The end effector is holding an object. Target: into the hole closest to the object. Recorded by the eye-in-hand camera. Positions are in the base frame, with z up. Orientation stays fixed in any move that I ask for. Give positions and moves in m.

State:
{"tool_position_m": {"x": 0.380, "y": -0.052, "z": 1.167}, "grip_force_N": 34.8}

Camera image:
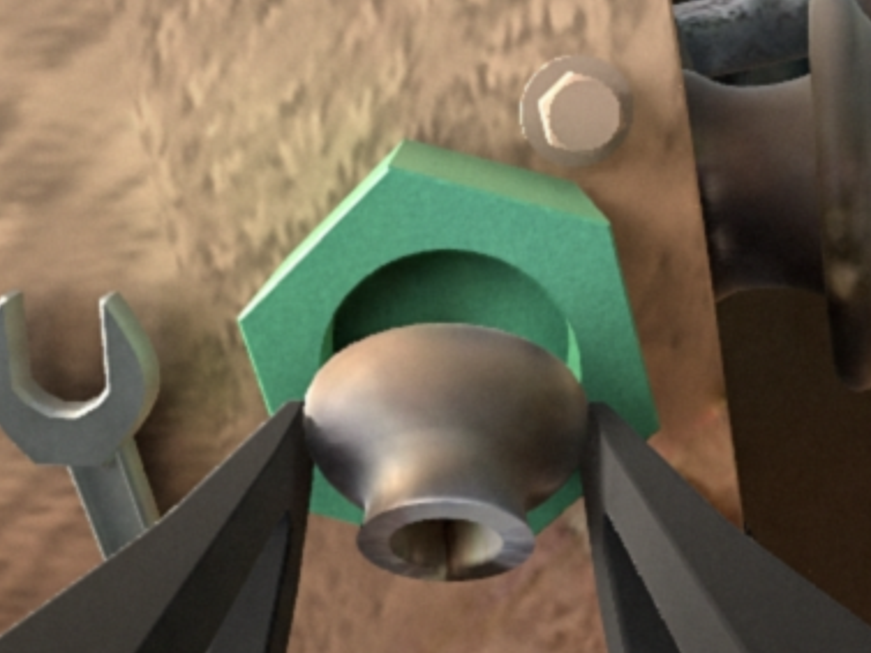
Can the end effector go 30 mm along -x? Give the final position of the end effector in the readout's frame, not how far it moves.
{"x": 0.350, "y": -0.052, "z": 1.167}
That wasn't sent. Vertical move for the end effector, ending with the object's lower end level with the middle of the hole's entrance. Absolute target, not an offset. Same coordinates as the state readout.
{"x": 0.380, "y": -0.052, "z": 1.156}
